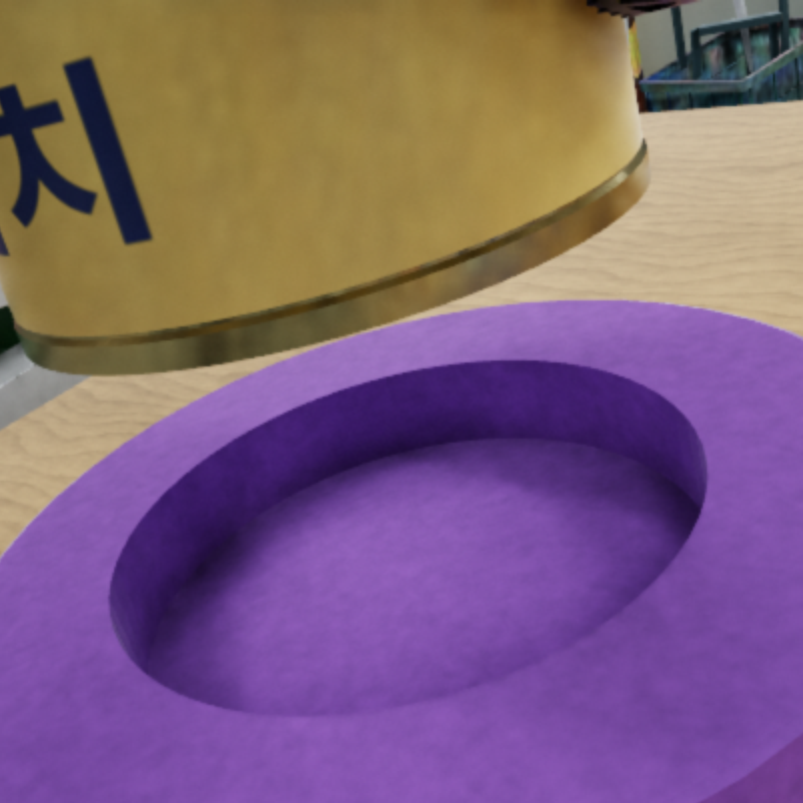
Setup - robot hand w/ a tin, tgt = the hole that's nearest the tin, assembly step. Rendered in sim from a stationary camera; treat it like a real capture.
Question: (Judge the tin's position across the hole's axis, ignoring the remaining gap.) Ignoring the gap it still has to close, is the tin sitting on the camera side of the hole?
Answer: No

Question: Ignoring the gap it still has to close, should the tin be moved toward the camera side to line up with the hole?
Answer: Yes

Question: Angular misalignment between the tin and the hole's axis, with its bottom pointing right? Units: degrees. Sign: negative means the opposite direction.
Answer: -1.5

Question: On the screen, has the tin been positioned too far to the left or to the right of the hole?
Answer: It has been positioned too far to the right.

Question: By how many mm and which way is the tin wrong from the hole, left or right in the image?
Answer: 1.6 mm right

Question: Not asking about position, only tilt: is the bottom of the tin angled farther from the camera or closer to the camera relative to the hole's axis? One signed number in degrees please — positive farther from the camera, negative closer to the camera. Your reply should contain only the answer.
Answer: -3.9

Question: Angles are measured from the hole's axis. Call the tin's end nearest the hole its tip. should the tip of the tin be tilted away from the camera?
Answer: yes

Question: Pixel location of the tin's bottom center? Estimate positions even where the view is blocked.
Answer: (325, 243)

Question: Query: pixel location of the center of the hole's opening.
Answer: (391, 501)

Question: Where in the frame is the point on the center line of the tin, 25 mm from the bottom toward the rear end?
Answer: (265, 27)

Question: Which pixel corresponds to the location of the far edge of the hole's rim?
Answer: (356, 384)

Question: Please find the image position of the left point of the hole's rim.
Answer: (110, 585)

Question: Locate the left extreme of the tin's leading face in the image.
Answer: (28, 329)

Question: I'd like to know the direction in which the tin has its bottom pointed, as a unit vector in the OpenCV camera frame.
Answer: [0.27, 0.89, 0.37]

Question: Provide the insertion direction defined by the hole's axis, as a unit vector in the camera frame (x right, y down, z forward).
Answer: [0.29, 0.85, 0.43]

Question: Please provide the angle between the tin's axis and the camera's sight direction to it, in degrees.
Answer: 77.4°

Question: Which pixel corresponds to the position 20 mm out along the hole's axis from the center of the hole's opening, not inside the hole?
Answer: (349, 365)

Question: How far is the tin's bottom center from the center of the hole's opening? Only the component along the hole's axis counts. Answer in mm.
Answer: 34.5 mm

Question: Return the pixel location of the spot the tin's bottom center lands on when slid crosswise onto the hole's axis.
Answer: (315, 255)

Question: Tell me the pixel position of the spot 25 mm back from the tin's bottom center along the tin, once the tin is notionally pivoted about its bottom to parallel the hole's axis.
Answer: (260, 30)

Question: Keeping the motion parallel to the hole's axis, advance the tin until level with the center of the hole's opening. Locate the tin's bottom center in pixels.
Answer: (398, 485)

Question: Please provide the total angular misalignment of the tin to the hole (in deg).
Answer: 4.1°
